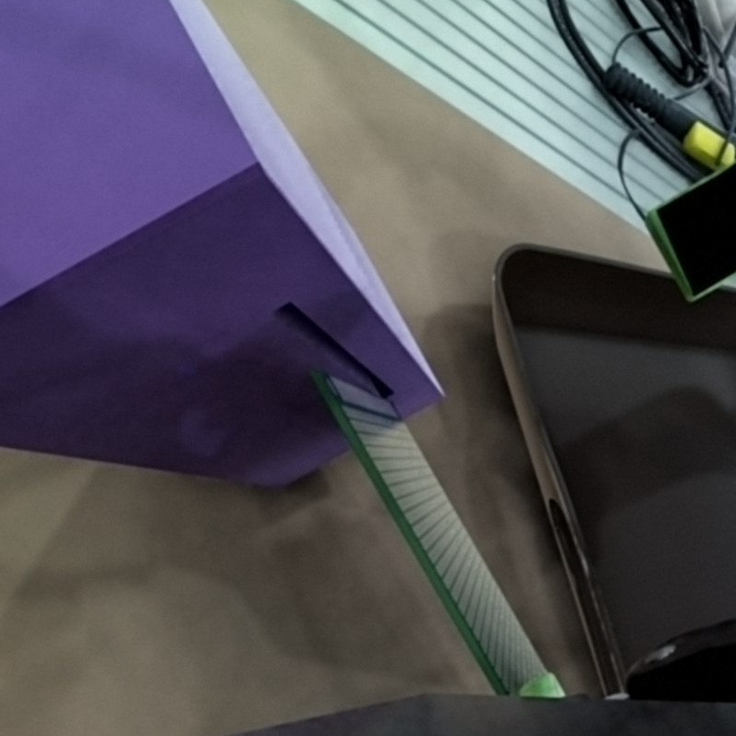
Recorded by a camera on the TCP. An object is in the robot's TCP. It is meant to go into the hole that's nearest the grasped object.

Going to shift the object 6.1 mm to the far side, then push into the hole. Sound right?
No. That move goes the wrong way. Tilt the object's back end 6° to the near side, pivoting on its leading end. Move the object 6.1 mm to the near side. Then push it straight in.
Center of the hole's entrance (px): [348, 363]
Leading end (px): [360, 390]
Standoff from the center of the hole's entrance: 4.5 mm
